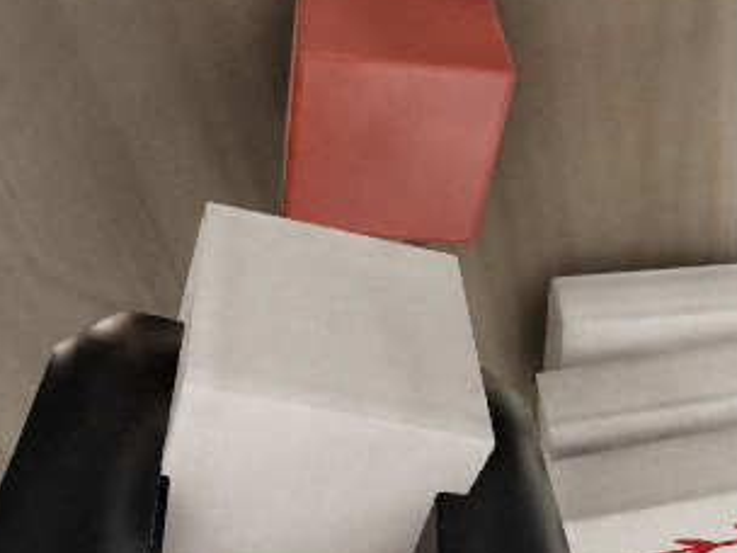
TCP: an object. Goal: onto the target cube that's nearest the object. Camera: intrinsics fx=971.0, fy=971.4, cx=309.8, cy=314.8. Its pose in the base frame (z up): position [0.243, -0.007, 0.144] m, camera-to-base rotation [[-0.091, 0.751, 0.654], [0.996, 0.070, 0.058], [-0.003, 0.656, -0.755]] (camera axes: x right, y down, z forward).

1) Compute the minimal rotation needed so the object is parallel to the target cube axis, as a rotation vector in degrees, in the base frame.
[1, 1, 0]

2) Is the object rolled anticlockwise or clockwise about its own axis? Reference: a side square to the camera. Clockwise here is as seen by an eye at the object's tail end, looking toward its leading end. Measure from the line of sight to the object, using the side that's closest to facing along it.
clockwise

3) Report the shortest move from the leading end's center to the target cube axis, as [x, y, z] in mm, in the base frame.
[-5.3, 11.8, 0.0]

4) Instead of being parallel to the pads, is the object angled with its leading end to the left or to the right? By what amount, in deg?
0°

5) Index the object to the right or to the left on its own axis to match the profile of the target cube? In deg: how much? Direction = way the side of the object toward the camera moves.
10° left

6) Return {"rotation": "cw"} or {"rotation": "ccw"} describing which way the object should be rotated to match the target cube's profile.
{"rotation": "ccw"}

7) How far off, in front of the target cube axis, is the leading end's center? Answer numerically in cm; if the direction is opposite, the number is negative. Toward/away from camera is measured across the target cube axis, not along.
-0.34

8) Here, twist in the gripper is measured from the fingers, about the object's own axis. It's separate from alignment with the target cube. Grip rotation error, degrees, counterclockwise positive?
-6°

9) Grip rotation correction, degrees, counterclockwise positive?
+6°

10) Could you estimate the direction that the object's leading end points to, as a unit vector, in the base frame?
[0.02, -0.01, -1.00]

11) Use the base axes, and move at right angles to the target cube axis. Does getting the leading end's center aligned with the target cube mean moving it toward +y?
yes

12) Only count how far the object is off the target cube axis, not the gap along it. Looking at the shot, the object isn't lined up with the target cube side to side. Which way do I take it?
Right
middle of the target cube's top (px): (392, 157)
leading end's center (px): (301, 323)
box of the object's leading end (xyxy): [162, 199, 457, 425]
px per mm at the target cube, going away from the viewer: 6.2
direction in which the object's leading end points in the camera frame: [-0.01, -0.64, 0.77]
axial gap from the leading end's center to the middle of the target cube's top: 3.00 cm
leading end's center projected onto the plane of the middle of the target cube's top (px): (303, 182)
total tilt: 1°
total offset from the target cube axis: 1.30 cm
